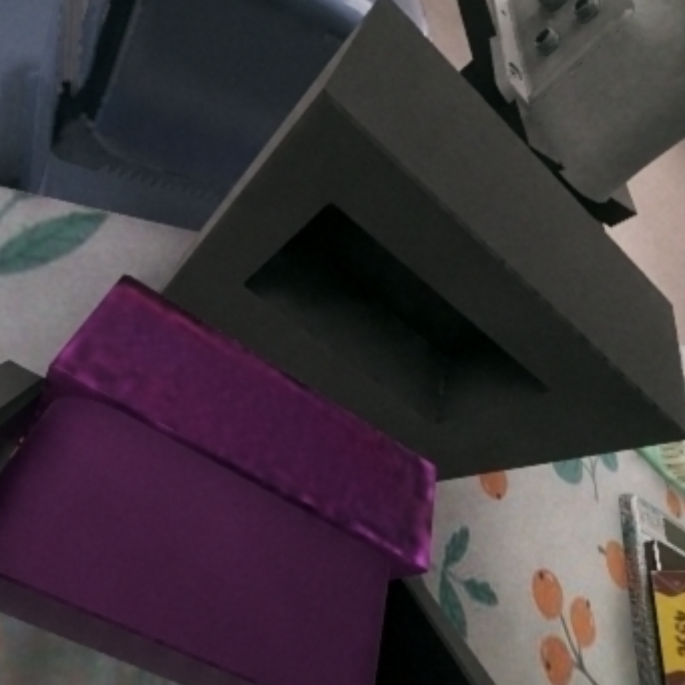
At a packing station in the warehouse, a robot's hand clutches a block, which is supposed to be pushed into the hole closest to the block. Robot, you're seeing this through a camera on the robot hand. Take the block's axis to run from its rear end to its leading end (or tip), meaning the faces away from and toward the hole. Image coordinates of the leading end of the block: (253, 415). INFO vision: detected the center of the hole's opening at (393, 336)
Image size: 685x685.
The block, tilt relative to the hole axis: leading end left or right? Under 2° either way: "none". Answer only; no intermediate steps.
left
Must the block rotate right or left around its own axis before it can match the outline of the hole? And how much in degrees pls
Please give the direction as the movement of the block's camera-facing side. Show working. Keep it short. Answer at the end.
Across its leading end, its midline runs from (99, 324) to (383, 491)
Matched to the hole, that would run from (103, 317) to (375, 494)
So it's rolled about 4° left
So: right, 4°
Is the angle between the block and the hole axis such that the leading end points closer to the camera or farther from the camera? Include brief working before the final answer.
If it were straight, the block would be seen about 65° from end-on
It's seen about 58° from end-on
Its rear end leans 65 - 58 = 7° closer to the camera, so its leading end points farther from the camera
So: farther
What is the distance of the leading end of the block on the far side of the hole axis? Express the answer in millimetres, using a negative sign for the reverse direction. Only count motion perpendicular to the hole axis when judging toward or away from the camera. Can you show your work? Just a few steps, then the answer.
Leading end at (253, 415), hole at (393, 336)
Gap along the axis ≈ 34.0 mm
Pushed straight in, it lands at (308, 290)
Its miss has a component of 16.0 px closer to the camera
Scale that way ≈ 2.79 px/mm
Offset = 16.0 / 2.79 = 5.7 mm
So: -5.7
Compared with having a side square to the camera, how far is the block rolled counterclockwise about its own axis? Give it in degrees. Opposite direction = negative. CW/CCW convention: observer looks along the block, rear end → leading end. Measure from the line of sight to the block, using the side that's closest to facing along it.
-17
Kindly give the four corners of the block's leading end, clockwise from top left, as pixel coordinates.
(124, 270), (439, 467), (338, 510), (79, 366)
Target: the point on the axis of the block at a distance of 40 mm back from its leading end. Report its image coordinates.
(160, 650)
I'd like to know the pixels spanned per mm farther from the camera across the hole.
2.7
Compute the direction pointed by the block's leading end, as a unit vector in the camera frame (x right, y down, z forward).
[0.25, -0.71, 0.66]
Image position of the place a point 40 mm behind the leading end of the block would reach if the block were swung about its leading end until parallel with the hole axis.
(150, 649)
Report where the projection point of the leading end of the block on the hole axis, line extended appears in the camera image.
(356, 466)
